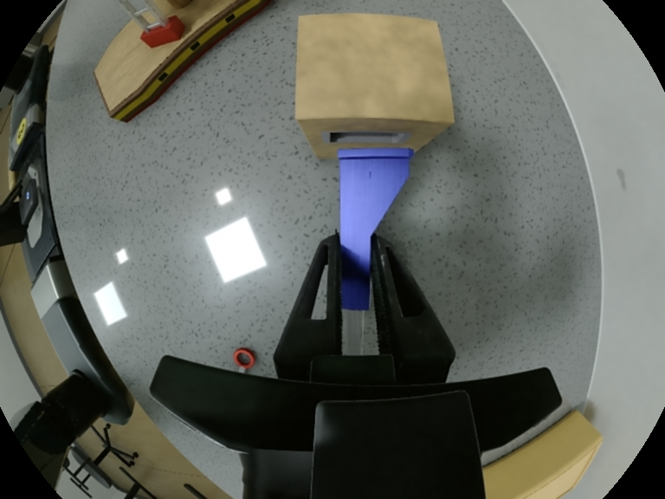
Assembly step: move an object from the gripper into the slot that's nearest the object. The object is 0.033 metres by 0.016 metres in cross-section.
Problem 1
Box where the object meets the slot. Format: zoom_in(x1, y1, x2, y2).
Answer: zoom_in(180, 60, 540, 420)
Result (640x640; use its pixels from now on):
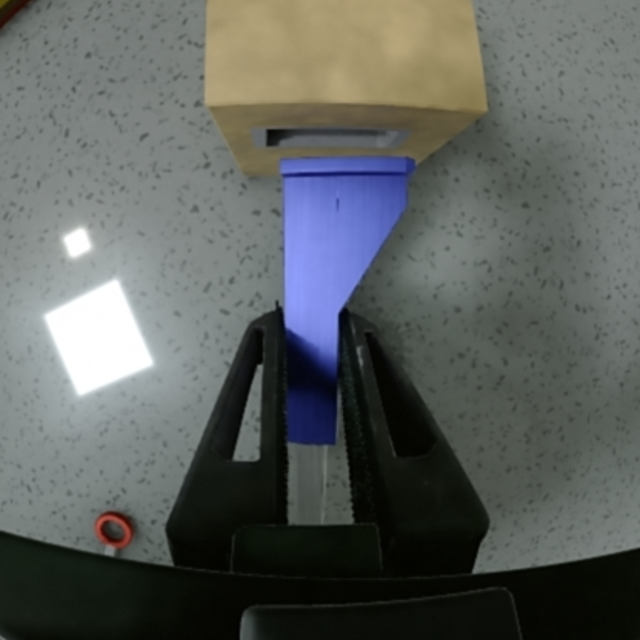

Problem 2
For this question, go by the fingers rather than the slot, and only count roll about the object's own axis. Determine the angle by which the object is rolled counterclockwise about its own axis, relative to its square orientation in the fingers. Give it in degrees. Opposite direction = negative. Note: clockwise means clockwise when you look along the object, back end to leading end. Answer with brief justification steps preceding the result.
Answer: Across its leading end, its midline runs from (285, 165) to (413, 163)
Square in the fingers, that would run from (284, 162) to (410, 165)
So it's rolled about 11° counterclockwise
So: 11

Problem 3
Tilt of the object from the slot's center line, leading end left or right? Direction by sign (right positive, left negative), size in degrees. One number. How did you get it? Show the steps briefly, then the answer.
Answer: Leading end at (348, 163)
50 mm back along its center line: (349, 355)
If it were straight, that would be at (350, 356)
The difference has a component of 1.6 px left
At about 3.82 px/mm, that's 1.6 / 3.82 = 0.4 mm
Its back end leans asin(0.4 / 50) = 0° that way
So: 0

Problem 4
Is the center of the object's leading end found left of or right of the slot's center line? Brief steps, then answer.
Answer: Leading end at (348, 163), slot at (329, 137)
Gap along the axis ≈ 7.3 mm
Pushed straight in, it lands at (347, 136)
Its miss has a component of 18.0 px right
Scale that way ≈ 3.85 px/mm
Offset = 18.0 / 3.85 = 4.7 mm
So: Right

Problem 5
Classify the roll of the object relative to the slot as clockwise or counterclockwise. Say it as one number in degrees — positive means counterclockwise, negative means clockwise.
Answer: 11

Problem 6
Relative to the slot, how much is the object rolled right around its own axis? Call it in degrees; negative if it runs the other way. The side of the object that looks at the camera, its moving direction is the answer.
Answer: -11

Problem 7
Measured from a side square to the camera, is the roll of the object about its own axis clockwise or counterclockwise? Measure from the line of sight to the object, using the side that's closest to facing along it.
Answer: Counterclockwise
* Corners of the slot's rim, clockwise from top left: (263, 129), (400, 131), (386, 147), (266, 146)
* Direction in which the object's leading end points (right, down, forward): [-0.01, -0.99, -0.16]
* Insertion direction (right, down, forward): [-0.02, -0.99, -0.16]
